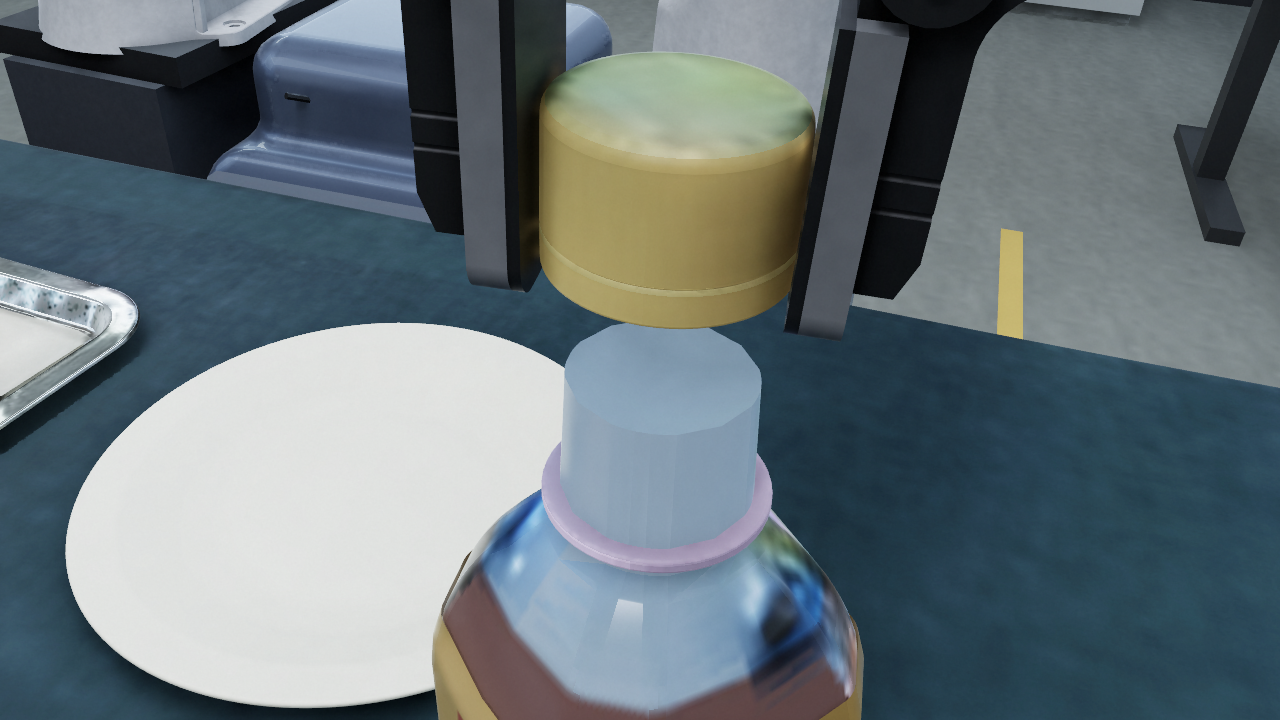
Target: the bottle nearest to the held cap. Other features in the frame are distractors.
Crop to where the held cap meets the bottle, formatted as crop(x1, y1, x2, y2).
crop(380, 40, 1000, 660)
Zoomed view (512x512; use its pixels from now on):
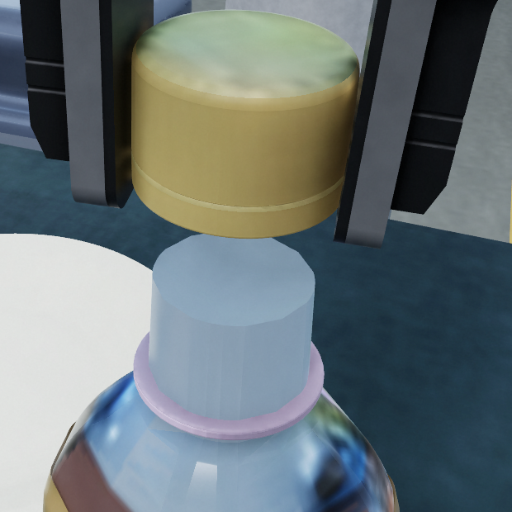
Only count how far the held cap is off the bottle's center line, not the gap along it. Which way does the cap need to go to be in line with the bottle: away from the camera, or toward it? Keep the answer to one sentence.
It needs to go away from the camera.
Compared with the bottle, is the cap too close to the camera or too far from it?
Too close
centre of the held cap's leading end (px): (238, 180)
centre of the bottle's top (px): (233, 274)
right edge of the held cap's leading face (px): (344, 187)
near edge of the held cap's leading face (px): (234, 239)
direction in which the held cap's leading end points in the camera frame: [-0.05, 0.81, 0.59]
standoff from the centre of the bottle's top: 19.2 mm
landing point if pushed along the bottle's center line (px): (231, 282)
